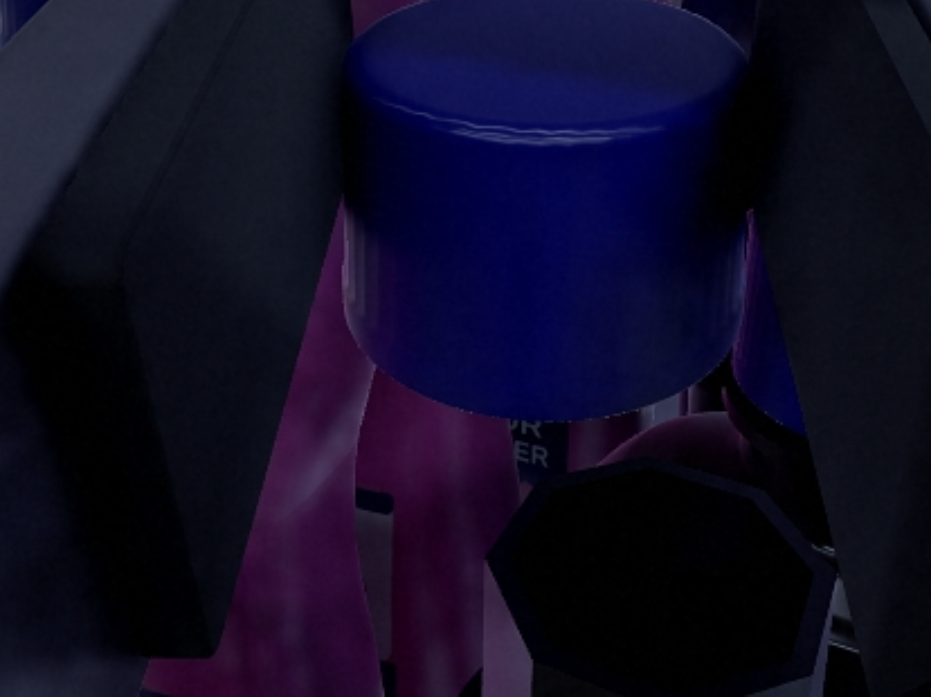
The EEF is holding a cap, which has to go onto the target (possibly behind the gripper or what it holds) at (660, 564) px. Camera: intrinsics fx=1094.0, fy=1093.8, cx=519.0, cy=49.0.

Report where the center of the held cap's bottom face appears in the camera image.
(542, 290)
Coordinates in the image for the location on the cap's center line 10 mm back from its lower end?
(544, 167)
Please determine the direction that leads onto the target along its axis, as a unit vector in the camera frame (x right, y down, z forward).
[-0.02, 0.96, 0.28]
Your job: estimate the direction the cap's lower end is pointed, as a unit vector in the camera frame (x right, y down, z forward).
[-0.01, 0.93, 0.37]
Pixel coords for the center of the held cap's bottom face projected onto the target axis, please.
(674, 378)
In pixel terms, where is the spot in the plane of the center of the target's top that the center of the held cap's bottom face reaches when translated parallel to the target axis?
(537, 457)
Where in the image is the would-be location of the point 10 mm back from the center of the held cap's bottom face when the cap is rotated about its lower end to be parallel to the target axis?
(547, 161)
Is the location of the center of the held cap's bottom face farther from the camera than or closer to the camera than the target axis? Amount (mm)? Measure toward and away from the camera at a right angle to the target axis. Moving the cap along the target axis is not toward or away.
10 mm farther
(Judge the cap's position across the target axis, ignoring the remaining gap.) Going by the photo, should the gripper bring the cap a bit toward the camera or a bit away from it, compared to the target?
A bit toward the camera, 10 mm.
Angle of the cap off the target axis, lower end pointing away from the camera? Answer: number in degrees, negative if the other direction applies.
+6
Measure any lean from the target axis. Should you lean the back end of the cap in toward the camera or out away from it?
away
